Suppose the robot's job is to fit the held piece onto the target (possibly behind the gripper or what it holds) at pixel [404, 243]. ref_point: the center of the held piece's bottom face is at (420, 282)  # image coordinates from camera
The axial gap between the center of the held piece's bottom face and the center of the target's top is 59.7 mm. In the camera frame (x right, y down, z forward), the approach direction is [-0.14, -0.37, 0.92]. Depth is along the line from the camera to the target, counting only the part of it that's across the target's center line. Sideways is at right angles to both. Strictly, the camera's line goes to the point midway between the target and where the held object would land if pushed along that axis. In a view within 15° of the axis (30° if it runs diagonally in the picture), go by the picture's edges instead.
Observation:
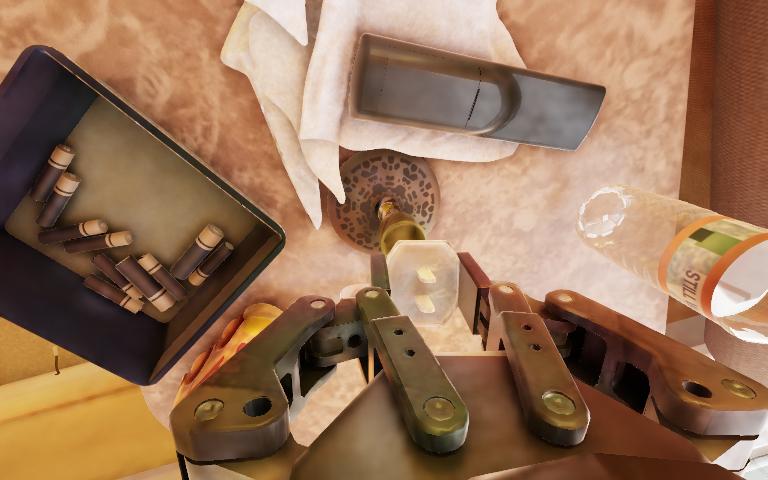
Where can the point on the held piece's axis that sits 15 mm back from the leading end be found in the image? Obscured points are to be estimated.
(427, 293)

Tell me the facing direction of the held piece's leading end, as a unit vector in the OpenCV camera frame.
[-0.07, -0.17, 0.98]

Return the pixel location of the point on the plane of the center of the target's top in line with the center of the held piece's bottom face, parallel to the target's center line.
(398, 235)

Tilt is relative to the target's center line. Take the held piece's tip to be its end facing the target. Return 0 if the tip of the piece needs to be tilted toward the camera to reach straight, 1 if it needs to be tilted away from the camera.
0

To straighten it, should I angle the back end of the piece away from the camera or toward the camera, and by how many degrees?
Away from the camera, 13 degrees

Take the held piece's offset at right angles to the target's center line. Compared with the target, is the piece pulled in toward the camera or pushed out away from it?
Pulled in

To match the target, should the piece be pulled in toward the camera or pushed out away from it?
Pushed out
